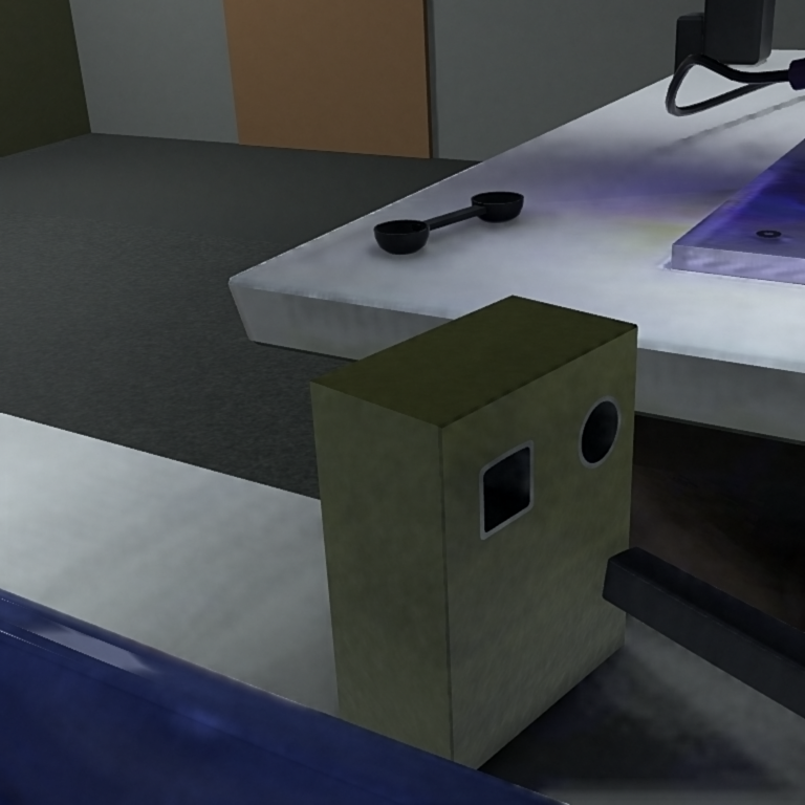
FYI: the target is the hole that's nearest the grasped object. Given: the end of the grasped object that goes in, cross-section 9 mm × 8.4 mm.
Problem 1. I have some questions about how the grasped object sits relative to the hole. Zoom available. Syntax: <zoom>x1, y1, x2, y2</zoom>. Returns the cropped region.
<zoom>420, 340, 790, 710</zoom>
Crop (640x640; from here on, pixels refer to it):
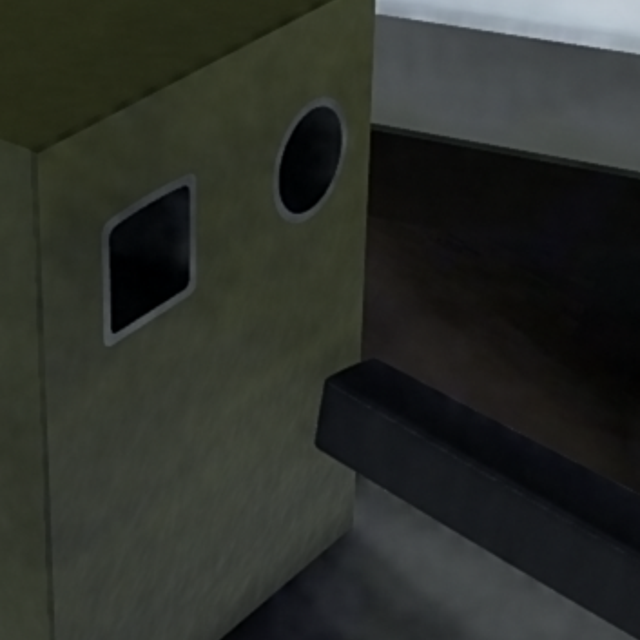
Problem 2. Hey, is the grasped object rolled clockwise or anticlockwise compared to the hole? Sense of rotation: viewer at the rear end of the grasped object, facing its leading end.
Clockwise
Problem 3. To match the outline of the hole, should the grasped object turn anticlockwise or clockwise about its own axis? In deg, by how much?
7 degrees anticlockwise
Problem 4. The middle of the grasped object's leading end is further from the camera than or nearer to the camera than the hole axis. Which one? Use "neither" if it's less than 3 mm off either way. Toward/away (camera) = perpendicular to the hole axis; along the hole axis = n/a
Further
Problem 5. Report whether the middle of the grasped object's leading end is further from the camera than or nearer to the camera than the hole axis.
Further
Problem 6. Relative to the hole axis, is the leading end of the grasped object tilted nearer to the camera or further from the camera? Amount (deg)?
3 degrees further
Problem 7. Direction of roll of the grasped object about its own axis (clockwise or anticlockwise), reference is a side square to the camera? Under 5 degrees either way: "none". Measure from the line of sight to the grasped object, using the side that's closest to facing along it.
Anticlockwise
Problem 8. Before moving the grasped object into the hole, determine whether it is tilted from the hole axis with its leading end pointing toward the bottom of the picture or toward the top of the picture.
Up
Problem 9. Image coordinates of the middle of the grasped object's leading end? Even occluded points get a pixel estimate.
(342, 399)
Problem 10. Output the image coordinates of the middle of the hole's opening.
(150, 257)
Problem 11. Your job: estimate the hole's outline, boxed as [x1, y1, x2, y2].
[108, 179, 190, 337]
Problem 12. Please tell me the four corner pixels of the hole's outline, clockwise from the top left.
(108, 226), (190, 179), (190, 286), (110, 337)
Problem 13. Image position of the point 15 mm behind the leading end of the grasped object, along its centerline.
(464, 466)
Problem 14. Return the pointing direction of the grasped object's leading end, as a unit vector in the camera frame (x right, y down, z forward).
[-0.65, -0.33, 0.68]
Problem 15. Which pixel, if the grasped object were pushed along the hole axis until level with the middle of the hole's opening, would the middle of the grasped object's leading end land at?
(154, 323)
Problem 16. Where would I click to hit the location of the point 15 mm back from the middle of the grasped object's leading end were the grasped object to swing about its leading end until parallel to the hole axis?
(474, 453)
